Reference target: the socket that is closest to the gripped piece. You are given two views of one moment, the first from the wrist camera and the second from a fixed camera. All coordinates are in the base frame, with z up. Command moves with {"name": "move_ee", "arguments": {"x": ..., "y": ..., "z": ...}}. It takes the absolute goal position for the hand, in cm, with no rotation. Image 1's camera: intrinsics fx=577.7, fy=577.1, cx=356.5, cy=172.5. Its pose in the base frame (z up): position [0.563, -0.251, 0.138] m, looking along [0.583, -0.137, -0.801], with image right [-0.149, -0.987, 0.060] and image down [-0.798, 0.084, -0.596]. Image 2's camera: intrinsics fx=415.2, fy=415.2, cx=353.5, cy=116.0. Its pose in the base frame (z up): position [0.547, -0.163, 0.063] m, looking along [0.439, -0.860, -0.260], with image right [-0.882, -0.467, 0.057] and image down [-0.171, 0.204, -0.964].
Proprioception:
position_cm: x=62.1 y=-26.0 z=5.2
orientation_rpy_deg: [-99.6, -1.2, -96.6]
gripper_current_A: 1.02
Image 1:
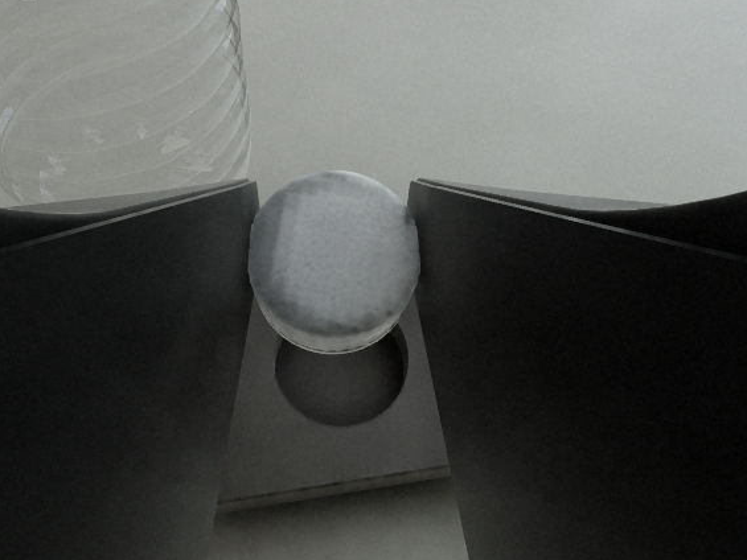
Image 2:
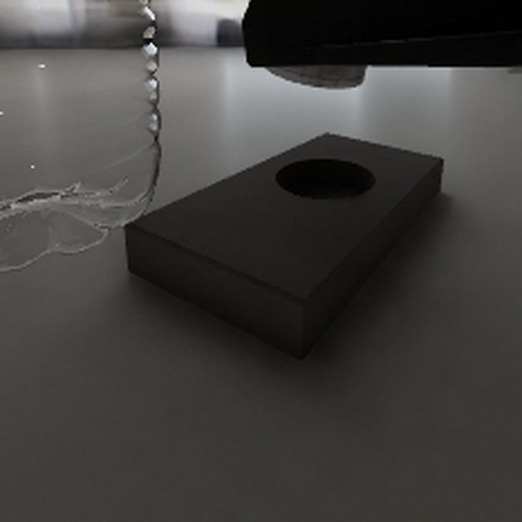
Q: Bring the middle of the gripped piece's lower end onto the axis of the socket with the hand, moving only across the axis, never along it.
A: {"name": "move_ee", "arguments": {"x": 61.7, "y": -26.2, "z": 5.2}}
